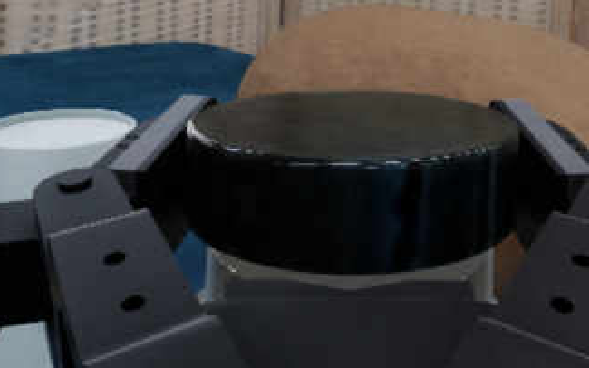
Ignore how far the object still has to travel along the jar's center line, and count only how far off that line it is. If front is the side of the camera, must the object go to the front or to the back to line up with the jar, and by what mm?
To the back, 3 mm.

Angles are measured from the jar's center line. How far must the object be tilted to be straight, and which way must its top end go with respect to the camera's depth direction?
3 degrees, top end toward the camera

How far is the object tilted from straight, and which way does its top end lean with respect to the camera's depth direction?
3 degrees, top end away from the camera

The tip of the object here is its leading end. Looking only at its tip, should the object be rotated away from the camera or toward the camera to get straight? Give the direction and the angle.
Away from the camera, 3°
